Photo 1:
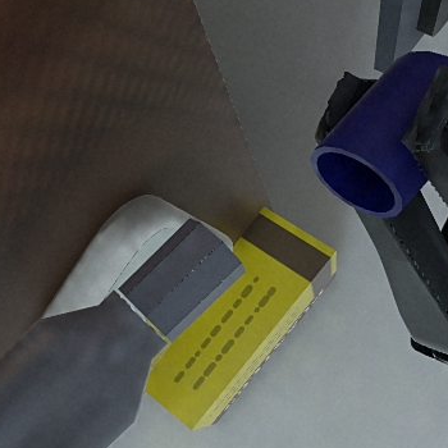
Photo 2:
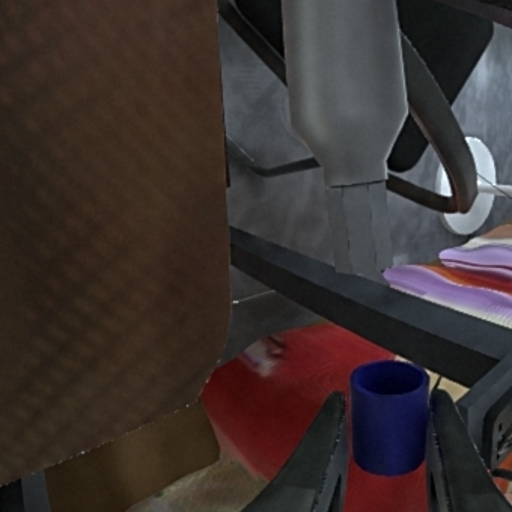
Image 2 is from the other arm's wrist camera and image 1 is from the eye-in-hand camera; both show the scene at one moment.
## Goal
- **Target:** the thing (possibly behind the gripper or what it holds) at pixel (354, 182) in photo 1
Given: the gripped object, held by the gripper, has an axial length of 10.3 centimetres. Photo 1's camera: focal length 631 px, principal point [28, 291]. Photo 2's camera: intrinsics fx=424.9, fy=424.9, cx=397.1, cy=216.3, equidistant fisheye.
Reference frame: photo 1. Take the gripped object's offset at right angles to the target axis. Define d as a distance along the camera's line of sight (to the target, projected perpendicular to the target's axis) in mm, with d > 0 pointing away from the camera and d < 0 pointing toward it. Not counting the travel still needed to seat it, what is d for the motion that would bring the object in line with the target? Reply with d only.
-0.9

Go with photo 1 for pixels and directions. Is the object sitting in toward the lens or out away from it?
out

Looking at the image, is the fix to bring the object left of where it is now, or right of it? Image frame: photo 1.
The fix is to bring it right.

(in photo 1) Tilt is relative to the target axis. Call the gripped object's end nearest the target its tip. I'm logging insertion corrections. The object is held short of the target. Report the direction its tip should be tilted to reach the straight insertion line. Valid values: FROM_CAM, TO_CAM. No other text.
FROM_CAM

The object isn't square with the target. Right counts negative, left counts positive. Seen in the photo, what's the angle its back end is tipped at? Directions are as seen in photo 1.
3.5°

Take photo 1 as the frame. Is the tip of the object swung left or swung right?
It's swung right.

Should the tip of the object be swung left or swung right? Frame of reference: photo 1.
It should be swung left.
